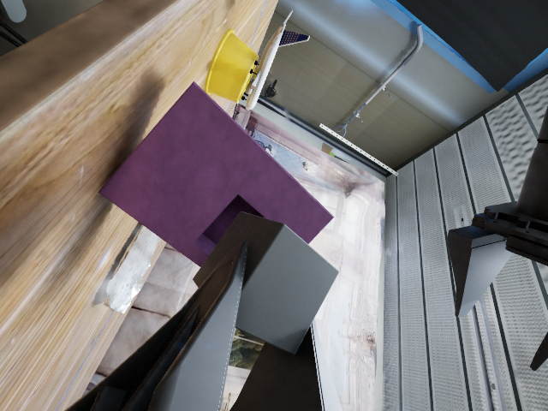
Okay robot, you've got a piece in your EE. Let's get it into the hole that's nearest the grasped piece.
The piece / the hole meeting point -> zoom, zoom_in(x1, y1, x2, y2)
zoom_in(130, 180, 320, 370)
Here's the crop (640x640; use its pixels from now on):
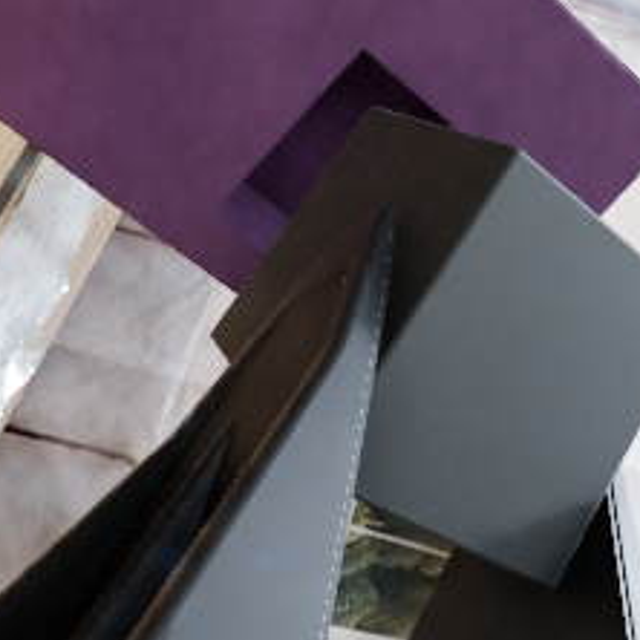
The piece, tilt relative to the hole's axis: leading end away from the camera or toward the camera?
Away
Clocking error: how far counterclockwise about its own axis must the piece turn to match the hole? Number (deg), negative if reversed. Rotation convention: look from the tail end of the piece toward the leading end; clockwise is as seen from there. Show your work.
Across its leading end, its midline runs from (314, 392) to (458, 173)
Matched to the hole, that would run from (311, 390) to (461, 175)
So it's rolled about 2° counterclockwise
=> -2
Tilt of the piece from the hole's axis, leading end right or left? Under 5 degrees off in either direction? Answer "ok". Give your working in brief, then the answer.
Leading end at (389, 279)
50 mm back along its center line: (529, 375)
If it were straight, that would be at (400, 430)
The difference has a component of 133.9 px right
At about 6.65 px/mm, that's 133.9 / 6.65 = 20.1 mm
Its tail end leans asin(20.1 / 50) = 24° that way, so its leading end points left
=> Left
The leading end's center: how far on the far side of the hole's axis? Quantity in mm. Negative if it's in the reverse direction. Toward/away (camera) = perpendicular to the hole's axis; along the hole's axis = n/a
4.6
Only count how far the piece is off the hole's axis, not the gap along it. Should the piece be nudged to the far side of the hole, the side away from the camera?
No
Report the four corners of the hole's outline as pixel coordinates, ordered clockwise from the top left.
(363, 48), (525, 189), (381, 343), (211, 214)
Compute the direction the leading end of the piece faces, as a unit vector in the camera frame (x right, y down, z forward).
[-0.53, -0.10, 0.84]
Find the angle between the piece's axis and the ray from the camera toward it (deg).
32 degrees
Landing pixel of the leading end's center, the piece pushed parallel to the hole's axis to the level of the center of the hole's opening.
(385, 218)
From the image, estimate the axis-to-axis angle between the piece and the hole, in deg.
24 degrees
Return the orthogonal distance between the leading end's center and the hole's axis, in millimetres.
5.3 mm
